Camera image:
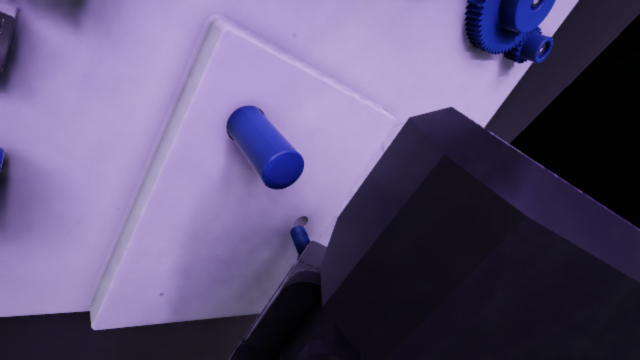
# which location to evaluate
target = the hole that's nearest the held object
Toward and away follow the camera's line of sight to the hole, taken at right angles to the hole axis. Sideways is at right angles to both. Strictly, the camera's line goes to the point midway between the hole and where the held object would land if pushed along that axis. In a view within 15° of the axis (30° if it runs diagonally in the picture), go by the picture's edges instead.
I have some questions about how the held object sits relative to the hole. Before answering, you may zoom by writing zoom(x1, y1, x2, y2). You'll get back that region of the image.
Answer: zoom(240, 180, 340, 280)
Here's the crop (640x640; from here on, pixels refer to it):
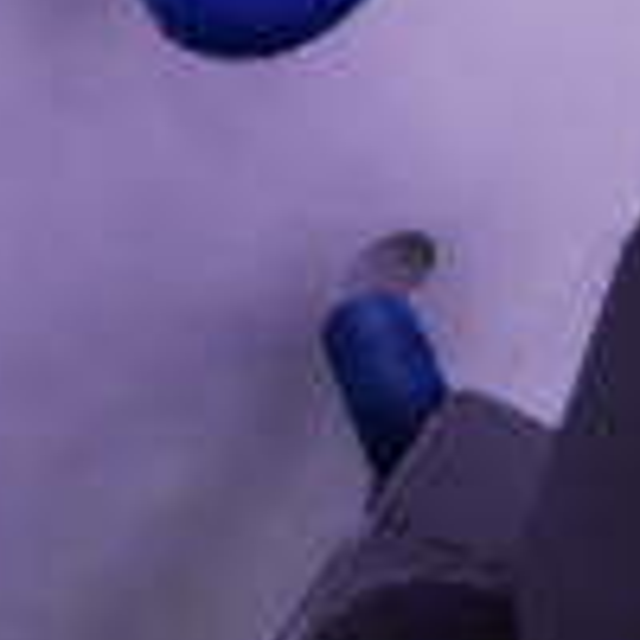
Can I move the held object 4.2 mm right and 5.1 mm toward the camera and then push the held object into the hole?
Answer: No. That move goes the wrong way. Swing the held object's rear end 8.3° right and 7.8° away from the camera, pivoting on its leading end. Move the held object 4.2 mm right and 5.1 mm away from the camera. Then push it straight in.
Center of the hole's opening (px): (390, 273)
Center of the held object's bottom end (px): (368, 326)
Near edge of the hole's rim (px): (372, 246)
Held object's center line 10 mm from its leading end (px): (403, 407)
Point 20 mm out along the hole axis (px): (505, 427)
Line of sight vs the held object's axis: 45.5°
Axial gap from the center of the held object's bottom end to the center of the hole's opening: 7.0 mm
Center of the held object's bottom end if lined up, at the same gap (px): (429, 325)
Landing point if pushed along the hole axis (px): (330, 273)
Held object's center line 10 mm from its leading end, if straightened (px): (425, 406)
